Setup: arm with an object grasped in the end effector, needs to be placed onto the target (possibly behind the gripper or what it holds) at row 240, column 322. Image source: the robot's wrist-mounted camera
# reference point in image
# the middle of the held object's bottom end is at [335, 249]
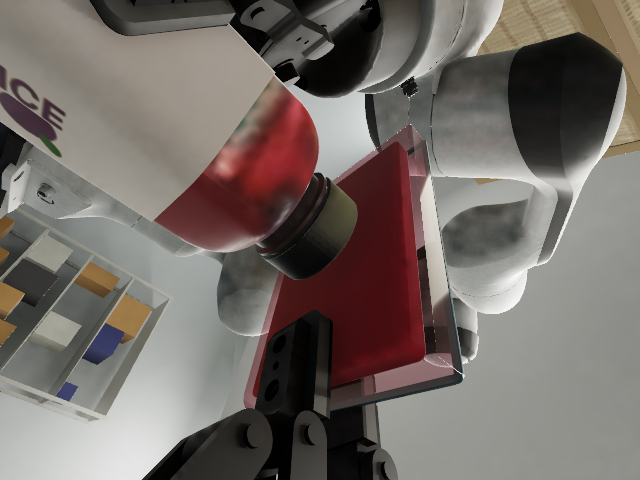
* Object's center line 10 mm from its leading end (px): [350, 262]
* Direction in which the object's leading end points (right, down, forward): [-0.70, -0.57, -0.43]
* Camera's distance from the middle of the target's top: 15.9 cm
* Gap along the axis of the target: 7.0 mm
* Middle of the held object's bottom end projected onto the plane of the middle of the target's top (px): [324, 240]
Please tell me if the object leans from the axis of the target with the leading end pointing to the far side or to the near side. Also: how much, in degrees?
0°
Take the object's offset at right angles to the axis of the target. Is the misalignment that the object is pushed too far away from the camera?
No
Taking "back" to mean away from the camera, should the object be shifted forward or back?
back
